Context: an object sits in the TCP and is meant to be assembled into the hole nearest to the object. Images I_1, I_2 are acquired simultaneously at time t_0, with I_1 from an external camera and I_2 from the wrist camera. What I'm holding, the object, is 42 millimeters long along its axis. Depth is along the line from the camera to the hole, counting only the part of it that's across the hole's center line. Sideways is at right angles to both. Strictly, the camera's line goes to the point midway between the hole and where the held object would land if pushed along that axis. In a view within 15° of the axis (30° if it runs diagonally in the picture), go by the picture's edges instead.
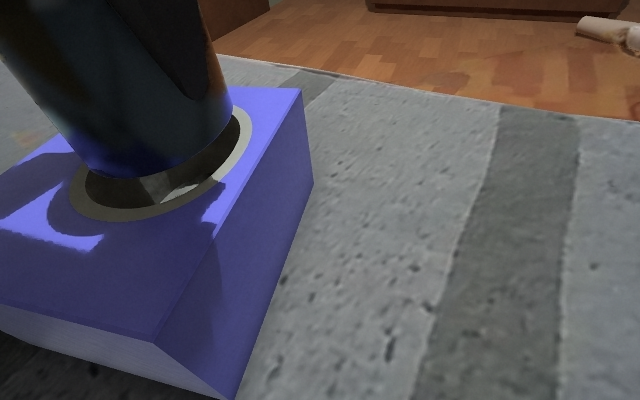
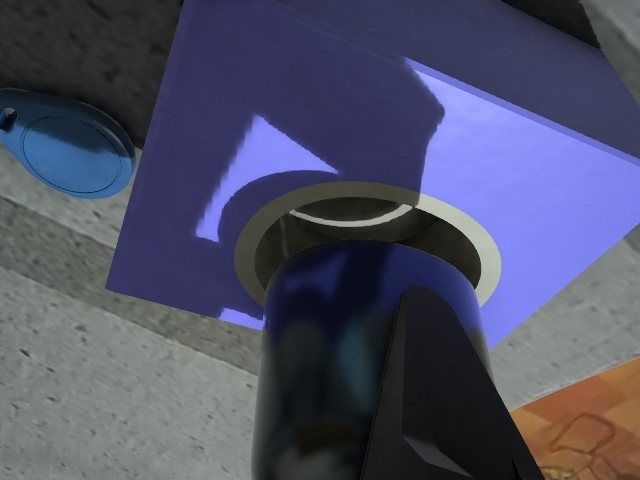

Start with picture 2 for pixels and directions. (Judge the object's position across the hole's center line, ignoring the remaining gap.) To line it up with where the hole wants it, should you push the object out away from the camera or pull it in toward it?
Pull in
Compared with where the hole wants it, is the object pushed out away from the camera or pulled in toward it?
Pushed out
